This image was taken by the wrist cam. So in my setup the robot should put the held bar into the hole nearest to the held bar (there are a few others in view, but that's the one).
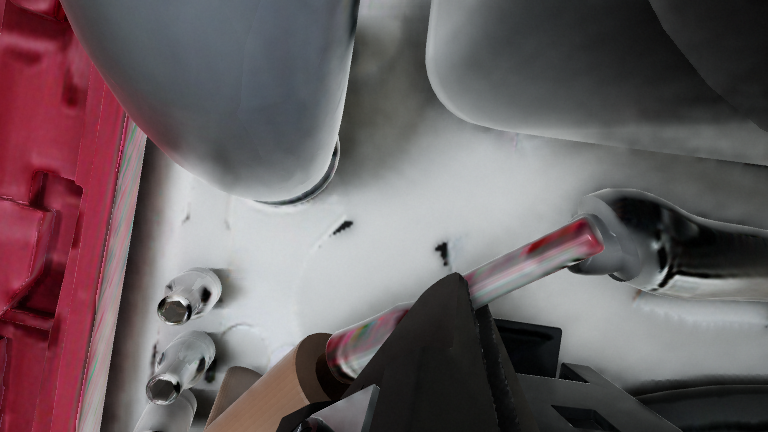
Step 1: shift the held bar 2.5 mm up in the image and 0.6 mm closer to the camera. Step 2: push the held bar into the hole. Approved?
Not yet. That move goes the wrong way. Tilt the held bar's rear end 12.0° up in the image, pivoting on its leading end. Shift the held bar 2.5 mm down in the image and 0.6 mm closer to the camera. Then push it straight in.
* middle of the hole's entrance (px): (339, 378)
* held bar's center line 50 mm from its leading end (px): (599, 237)
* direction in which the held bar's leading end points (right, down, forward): [-0.76, 0.46, 0.45]
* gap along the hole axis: 2.3 mm
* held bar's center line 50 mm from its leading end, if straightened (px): (554, 177)
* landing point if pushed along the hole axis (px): (332, 366)
